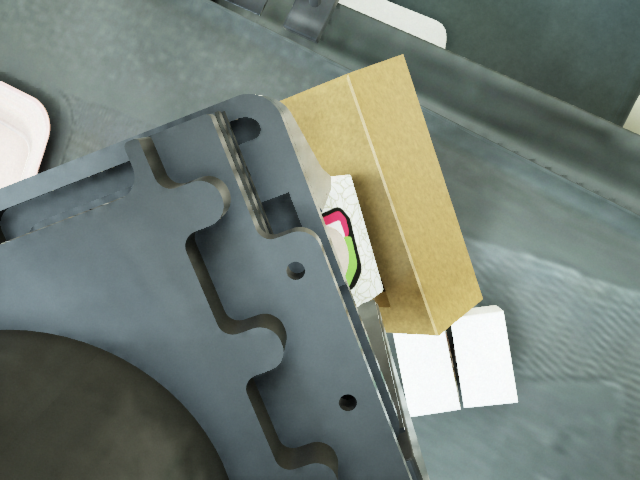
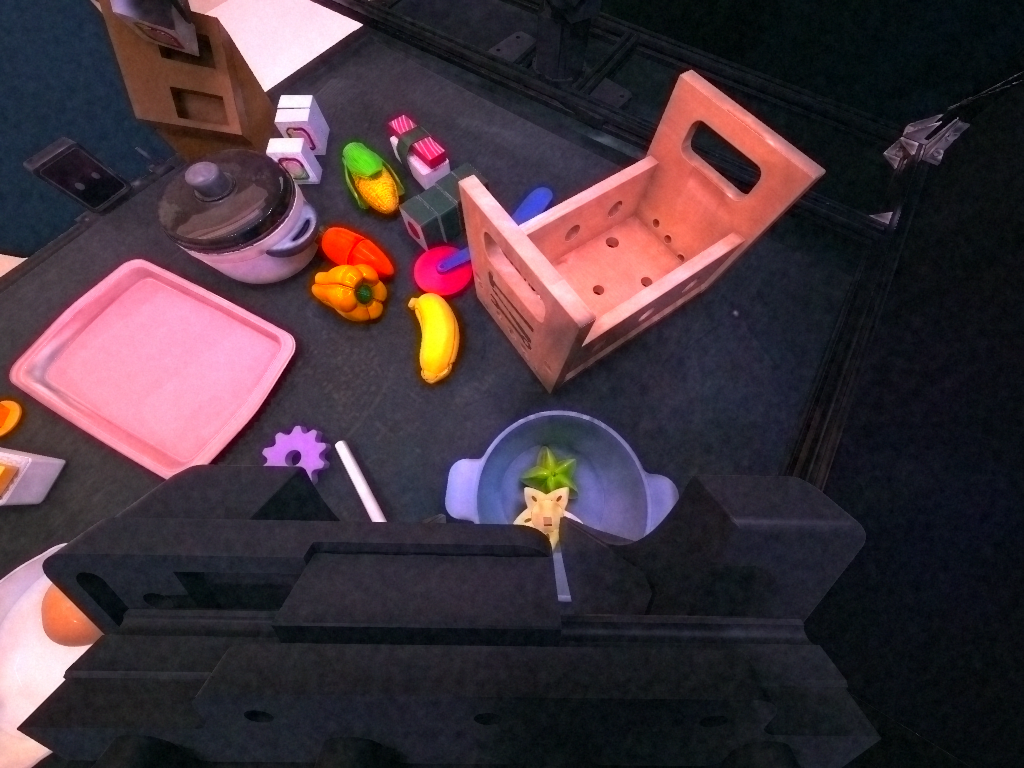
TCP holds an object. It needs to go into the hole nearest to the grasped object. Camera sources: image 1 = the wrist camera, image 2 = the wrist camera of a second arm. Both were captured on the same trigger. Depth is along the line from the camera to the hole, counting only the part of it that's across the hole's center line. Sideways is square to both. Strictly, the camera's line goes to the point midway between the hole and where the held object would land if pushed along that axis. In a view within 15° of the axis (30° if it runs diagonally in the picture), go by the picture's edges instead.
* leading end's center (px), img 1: (342, 233)
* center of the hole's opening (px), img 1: (345, 252)
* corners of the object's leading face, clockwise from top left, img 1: (302, 178), (350, 173), (384, 290), (335, 286)
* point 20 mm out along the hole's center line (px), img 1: (300, 279)
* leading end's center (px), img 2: (170, 33)
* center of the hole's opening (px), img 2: (185, 46)
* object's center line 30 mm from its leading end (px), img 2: (147, 9)
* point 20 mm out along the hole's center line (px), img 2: (172, 33)
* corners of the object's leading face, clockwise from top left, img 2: (138, 7), (195, 26), (200, 56), (144, 40)
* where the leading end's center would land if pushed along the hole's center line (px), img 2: (172, 35)
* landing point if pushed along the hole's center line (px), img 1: (349, 229)
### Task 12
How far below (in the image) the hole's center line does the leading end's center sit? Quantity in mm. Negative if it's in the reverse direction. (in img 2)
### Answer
-6.2
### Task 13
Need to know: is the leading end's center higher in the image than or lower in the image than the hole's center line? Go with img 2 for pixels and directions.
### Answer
higher
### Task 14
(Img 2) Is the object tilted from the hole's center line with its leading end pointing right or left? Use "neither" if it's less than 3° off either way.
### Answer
neither
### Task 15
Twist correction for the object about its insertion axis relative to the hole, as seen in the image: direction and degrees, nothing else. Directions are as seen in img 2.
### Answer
counterclockwise 5°
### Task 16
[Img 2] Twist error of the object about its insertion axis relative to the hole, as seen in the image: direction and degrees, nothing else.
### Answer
clockwise 5°
